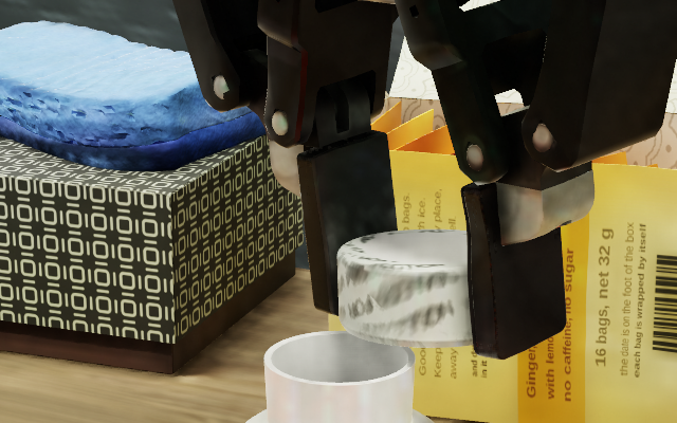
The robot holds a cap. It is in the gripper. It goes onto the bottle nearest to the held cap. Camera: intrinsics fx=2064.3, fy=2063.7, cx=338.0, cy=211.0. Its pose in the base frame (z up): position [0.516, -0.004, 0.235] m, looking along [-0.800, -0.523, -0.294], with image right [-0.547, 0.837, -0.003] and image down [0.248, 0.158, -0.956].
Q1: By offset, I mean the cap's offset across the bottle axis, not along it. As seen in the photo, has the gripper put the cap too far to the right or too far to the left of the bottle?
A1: It has put it too far to the right.

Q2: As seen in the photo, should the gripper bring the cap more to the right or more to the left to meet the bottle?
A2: It should bring it more to the left.

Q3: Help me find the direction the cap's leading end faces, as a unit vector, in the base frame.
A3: [0.07, 0.05, -1.00]

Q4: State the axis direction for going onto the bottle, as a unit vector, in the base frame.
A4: [0.00, 0.00, -1.00]

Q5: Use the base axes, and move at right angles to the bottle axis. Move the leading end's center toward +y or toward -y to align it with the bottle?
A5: -y

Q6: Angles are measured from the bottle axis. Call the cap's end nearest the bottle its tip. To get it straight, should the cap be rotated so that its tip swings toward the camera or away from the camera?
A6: Away from the camera

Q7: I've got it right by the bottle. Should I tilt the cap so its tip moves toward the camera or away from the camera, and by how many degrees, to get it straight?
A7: Tip away from the camera, 5°

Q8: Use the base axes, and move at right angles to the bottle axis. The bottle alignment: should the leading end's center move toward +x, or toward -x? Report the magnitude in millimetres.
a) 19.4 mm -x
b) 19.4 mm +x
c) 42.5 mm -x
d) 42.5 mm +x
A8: b

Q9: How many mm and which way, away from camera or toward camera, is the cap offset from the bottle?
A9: 11.1 mm away from the camera.

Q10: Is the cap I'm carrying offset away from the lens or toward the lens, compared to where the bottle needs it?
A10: It's offset away from the lens.
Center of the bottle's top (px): [339, 356]
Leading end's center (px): [430, 325]
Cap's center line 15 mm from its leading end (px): [431, 256]
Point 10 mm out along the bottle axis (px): [339, 310]
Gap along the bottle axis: 2.8 mm
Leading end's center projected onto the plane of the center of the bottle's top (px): [430, 338]
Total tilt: 5 degrees
